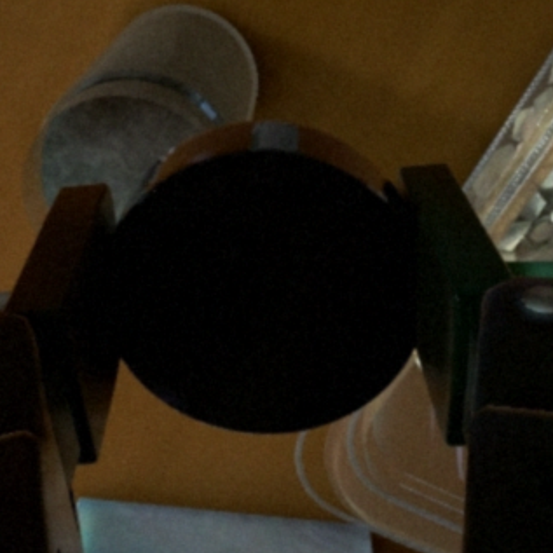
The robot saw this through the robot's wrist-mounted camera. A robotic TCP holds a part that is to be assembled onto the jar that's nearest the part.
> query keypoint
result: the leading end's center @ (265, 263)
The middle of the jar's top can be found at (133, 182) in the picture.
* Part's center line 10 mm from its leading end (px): (262, 297)
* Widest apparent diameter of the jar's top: 191 px
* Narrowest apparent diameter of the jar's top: 171 px
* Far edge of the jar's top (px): (113, 263)
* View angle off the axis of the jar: 23 degrees

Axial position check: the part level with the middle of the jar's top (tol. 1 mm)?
No
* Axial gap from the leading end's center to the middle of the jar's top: 42 mm
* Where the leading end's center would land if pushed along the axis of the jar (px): (272, 167)
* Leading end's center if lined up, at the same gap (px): (86, 280)

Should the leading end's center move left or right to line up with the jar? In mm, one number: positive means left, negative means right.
25

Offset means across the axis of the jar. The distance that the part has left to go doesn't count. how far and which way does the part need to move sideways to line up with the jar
25 mm left

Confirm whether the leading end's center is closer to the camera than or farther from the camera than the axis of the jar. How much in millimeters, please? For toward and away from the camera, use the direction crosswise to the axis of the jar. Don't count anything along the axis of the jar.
Closer, 11 mm

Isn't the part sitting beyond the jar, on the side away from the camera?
No

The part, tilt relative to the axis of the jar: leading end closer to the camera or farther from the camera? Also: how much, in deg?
Closer, 2 degrees
